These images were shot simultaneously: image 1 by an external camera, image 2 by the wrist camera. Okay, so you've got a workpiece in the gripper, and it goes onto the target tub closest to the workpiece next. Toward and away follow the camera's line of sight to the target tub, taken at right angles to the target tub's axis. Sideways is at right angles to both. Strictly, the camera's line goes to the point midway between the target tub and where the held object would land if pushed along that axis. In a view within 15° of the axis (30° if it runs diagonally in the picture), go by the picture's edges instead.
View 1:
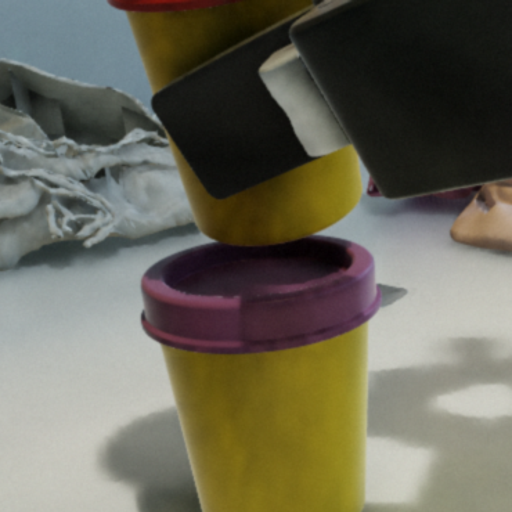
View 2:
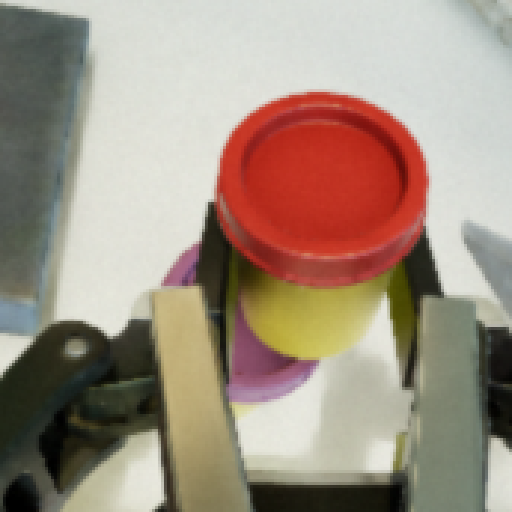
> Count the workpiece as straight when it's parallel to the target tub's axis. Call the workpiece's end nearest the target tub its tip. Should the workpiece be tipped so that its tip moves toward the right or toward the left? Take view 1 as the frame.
Its tip should move toward the left.
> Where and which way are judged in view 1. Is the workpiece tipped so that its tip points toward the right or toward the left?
Its tip points toward the right.
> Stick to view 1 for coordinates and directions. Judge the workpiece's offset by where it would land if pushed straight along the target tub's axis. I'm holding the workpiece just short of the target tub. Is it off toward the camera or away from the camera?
It's off away from the camera.
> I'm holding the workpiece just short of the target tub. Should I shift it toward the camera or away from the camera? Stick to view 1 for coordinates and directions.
I should shift it toward the camera.
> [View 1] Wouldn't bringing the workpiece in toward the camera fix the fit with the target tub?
Yes
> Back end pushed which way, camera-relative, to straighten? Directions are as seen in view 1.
Away from the camera.
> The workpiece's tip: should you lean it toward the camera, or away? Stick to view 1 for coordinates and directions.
toward
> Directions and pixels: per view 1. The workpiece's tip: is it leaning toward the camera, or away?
away
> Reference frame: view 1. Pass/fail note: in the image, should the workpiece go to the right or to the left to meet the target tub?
To the left
